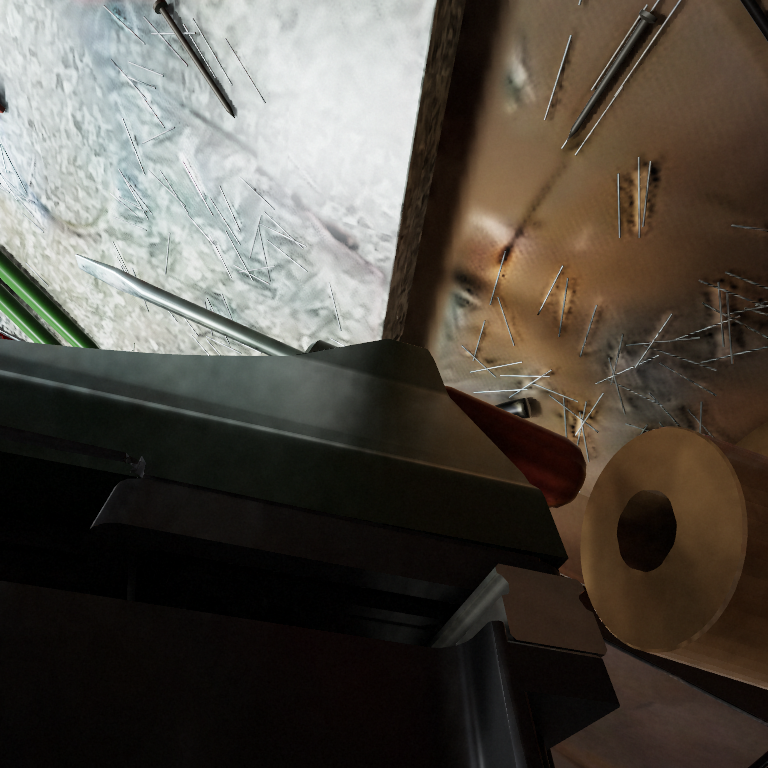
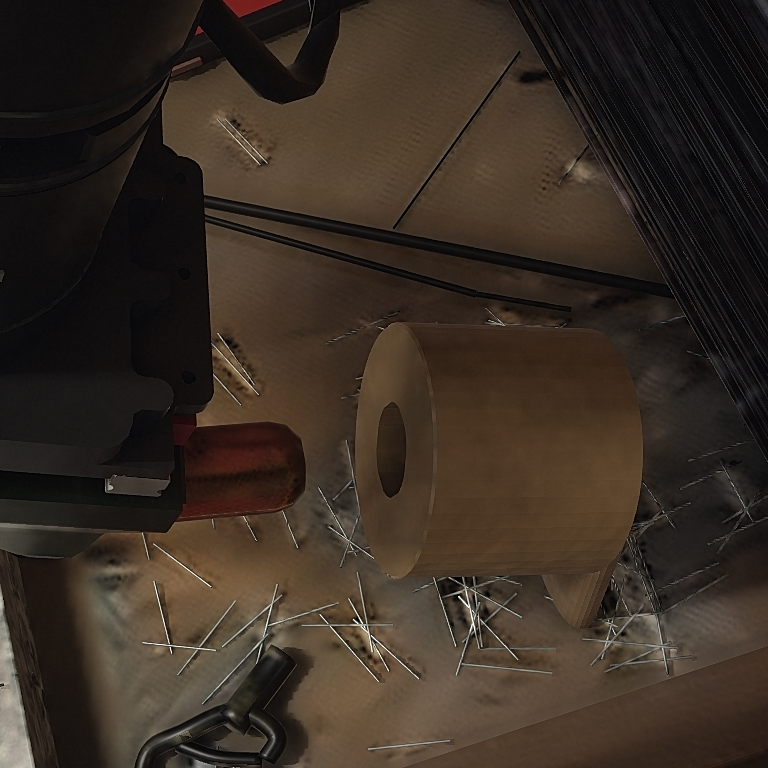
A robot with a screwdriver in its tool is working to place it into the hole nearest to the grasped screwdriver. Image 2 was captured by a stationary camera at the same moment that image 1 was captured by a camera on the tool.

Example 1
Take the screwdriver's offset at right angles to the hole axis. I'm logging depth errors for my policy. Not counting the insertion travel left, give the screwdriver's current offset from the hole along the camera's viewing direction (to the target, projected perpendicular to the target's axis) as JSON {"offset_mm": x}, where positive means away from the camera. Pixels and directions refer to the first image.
{"offset_mm": 6.4}
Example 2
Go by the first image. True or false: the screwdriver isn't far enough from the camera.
False
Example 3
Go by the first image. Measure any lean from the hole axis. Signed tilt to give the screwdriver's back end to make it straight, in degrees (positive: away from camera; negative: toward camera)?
-8°
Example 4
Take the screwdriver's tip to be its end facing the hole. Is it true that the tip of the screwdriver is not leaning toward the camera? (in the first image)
No
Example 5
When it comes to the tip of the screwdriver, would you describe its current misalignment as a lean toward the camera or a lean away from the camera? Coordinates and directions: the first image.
Toward
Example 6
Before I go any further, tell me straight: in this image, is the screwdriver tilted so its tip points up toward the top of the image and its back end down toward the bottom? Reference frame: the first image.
No
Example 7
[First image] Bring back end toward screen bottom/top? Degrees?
Toward screen bottom, 6°
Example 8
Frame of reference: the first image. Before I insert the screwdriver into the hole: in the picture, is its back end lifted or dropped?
Lifted
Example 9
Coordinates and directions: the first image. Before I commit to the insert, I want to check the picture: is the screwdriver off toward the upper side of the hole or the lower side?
It's off toward the upper side in the picture.
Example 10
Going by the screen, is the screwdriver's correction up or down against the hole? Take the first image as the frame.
The correction is down on the screen.
